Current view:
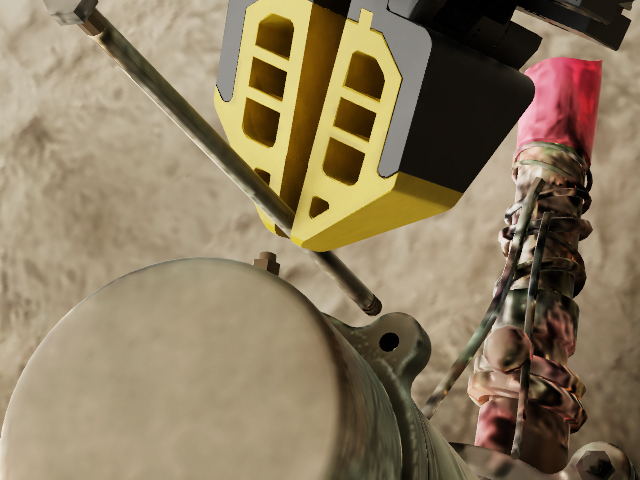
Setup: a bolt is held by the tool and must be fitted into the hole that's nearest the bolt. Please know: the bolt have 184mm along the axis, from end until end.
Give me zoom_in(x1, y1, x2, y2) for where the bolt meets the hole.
zoom_in(330, 270, 440, 380)
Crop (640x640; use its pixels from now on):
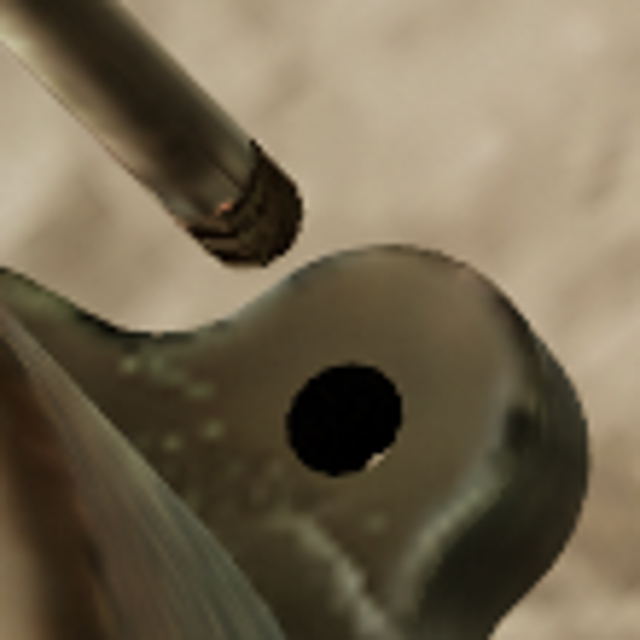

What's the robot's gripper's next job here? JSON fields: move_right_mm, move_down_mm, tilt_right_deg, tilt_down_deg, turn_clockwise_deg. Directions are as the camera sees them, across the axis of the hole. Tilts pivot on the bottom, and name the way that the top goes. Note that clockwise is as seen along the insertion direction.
{"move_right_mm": -3.0, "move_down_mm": 0.4, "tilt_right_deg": 2, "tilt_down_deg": -2, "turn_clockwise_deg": 0}

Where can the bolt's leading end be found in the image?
x=255, y=222

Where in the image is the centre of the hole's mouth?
x=345, y=420

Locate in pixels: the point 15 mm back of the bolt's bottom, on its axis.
x=143, y=108

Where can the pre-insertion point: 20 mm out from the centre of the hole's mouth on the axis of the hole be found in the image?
x=212, y=261

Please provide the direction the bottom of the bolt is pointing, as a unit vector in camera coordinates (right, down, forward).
[0.36, 0.38, 0.85]

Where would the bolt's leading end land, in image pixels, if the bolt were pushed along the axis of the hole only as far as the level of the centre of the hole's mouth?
x=403, y=403

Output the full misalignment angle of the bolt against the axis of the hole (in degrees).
3
